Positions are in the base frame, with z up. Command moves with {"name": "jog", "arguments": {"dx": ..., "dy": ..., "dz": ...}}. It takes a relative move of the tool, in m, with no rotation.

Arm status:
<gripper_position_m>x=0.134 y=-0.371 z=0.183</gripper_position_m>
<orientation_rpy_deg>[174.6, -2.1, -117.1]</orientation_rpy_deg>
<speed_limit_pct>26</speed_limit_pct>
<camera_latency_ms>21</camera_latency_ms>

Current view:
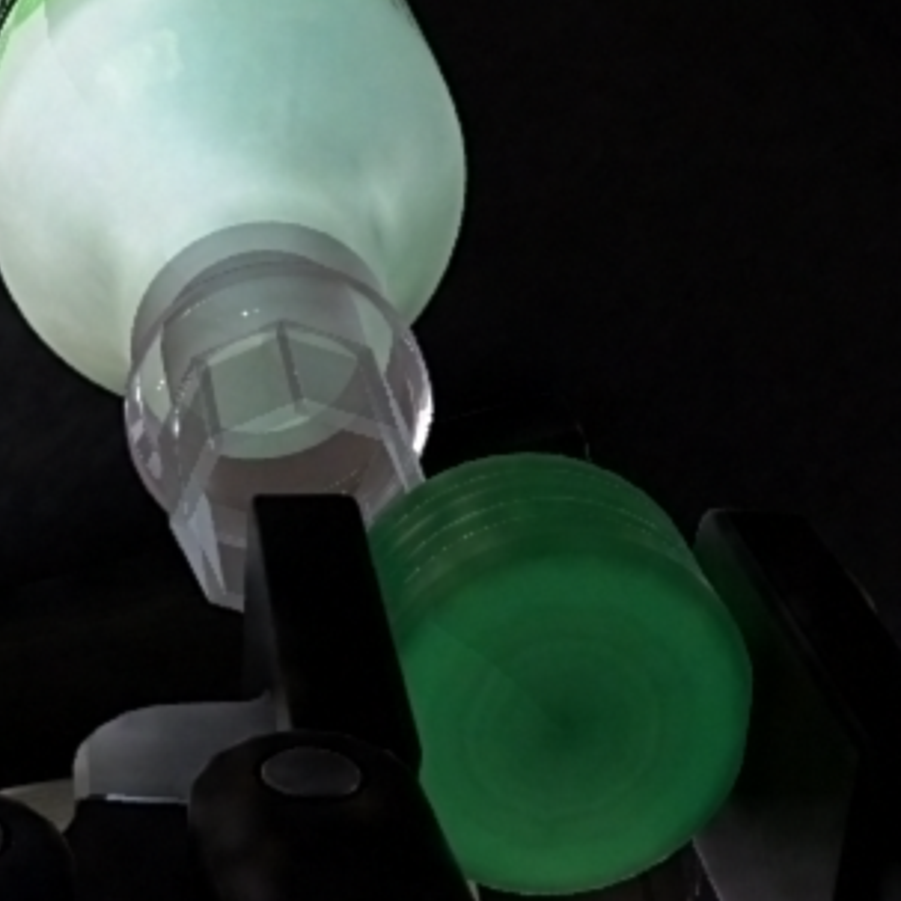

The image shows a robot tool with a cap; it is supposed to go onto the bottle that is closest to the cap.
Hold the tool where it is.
{"name": "jog", "arguments": {"dx": 0.000, "dy": 0.000, "dz": 0.000}}

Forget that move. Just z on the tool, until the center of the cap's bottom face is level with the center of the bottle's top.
{"name": "jog", "arguments": {"dx": 0.000, "dy": 0.000, "dz": -0.020}}
